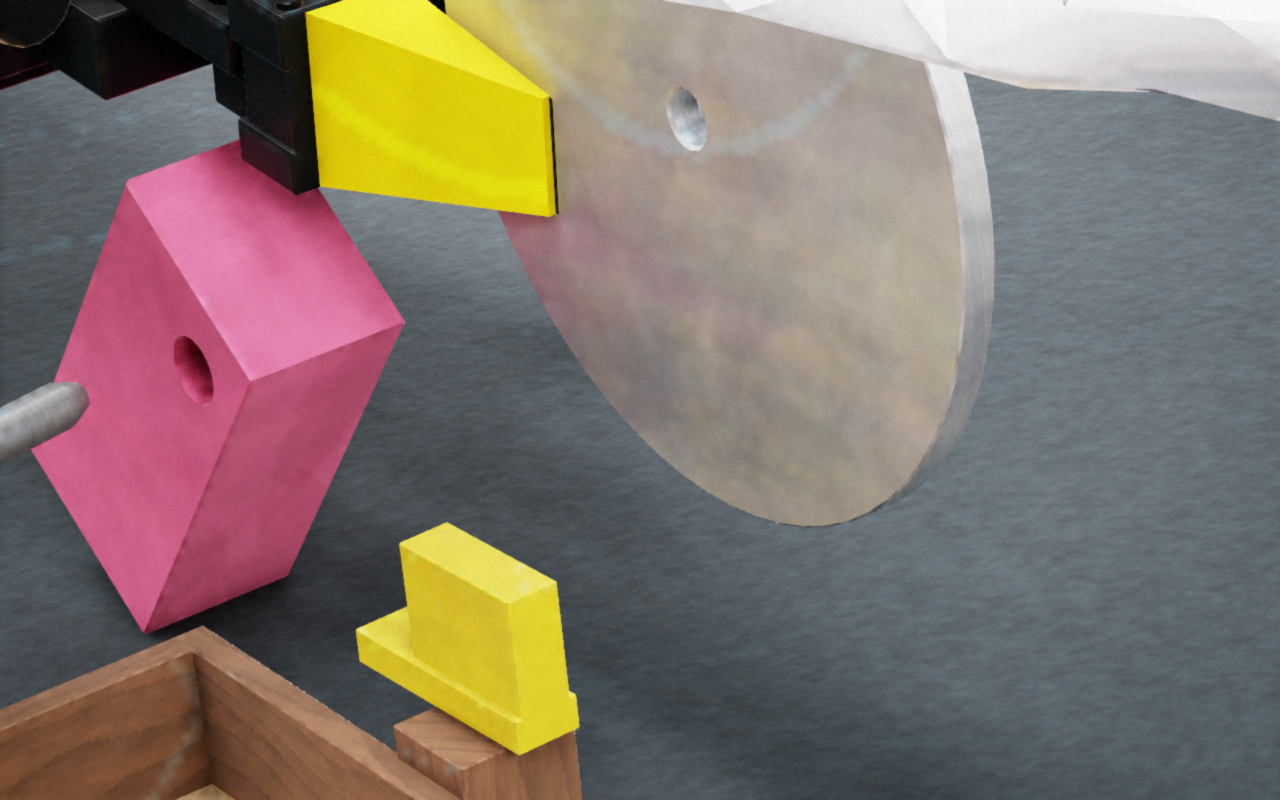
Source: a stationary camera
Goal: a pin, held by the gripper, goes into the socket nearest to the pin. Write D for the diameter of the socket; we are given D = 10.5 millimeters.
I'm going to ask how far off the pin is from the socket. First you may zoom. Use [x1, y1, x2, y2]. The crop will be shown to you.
[0, 190, 360, 550]
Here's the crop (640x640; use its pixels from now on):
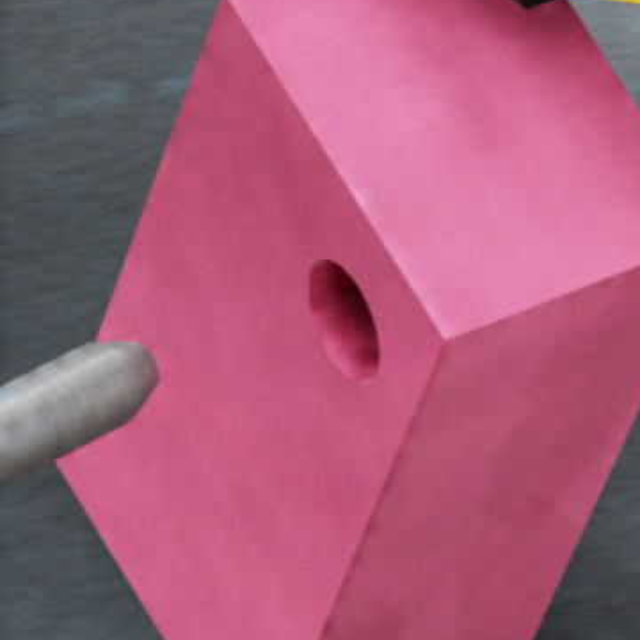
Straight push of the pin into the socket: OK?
No. Tilt the pin's back end 5 degrees toward the top of the picture and 12 degrees further from the camera, pivoting on its leading end. Move the pin 2.5 mm toward the bottom of the picture. Then guide it straight in.
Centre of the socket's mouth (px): (344, 321)
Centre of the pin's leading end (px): (143, 365)
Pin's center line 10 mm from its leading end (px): (49, 413)
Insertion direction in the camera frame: [0.80, -0.33, 0.50]
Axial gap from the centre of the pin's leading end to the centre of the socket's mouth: 17.8 mm
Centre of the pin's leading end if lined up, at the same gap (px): (150, 396)
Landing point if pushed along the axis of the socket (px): (336, 290)
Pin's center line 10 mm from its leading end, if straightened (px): (32, 407)
